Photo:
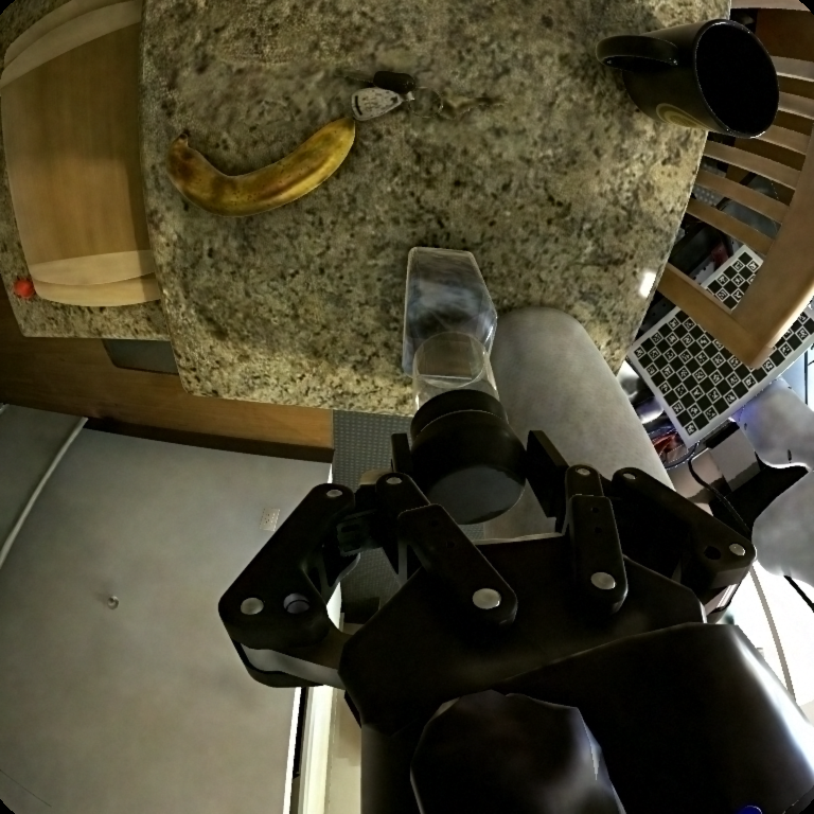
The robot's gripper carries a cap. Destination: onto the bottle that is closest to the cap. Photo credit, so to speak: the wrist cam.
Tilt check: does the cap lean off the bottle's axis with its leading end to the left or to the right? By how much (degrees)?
left, 3.6 degrees
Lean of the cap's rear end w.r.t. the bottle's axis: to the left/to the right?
right
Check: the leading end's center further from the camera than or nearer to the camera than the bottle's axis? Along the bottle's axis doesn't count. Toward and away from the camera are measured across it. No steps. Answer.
further
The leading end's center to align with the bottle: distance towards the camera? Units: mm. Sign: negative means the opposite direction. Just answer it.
2.1
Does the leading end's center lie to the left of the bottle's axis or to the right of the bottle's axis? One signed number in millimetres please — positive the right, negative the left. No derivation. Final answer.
0.1
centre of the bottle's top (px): [456, 409]
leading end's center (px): [459, 428]
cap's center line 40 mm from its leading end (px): [472, 493]
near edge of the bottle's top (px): [452, 375]
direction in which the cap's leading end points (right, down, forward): [-0.04, -0.63, 0.77]
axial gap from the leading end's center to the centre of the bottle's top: 11.1 mm
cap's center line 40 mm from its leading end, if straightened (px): [466, 495]
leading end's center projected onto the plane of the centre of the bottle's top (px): [457, 412]
